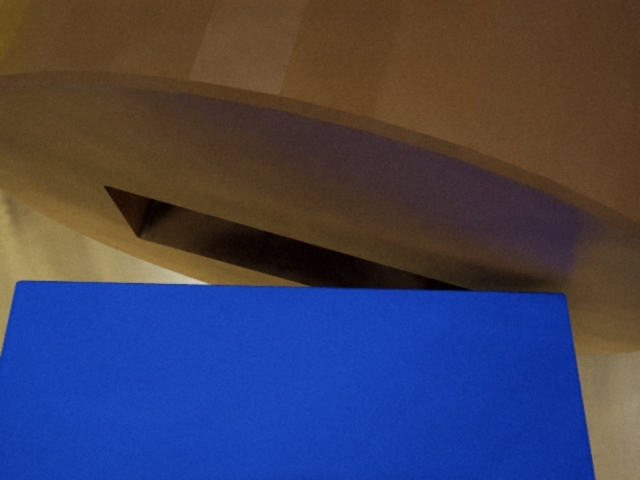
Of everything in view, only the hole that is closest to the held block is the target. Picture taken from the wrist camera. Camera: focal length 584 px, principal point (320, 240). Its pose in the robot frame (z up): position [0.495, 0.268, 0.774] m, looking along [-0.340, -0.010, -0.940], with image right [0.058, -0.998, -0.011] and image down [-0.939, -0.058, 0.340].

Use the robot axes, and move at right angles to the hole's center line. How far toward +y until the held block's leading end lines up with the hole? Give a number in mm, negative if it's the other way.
-0.1
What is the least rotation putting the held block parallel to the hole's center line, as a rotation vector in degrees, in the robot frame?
[-9, -7, -10]
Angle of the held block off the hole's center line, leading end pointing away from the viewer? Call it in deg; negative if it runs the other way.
+8
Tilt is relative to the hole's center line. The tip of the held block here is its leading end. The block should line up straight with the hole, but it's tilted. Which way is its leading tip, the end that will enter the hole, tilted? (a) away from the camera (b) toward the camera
a
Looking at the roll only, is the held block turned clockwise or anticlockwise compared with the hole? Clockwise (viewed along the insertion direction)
Anticlockwise
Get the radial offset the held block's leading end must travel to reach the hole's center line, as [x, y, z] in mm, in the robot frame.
[-7.8, -0.1, -11.2]
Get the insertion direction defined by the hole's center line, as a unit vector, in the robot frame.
[0.81, -0.19, -0.56]
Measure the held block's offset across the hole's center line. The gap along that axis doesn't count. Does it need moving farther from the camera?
Yes.
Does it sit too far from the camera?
No.
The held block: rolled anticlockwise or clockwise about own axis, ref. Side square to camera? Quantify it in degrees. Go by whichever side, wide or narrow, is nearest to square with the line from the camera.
1° clockwise
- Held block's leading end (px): (295, 320)
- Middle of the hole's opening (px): (313, 269)
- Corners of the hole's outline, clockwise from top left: (102, 184), (541, 309), (457, 327), (137, 238)
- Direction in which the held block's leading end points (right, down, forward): [0.00, -0.93, 0.38]
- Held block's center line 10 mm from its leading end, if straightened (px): (276, 392)
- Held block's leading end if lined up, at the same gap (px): (297, 330)
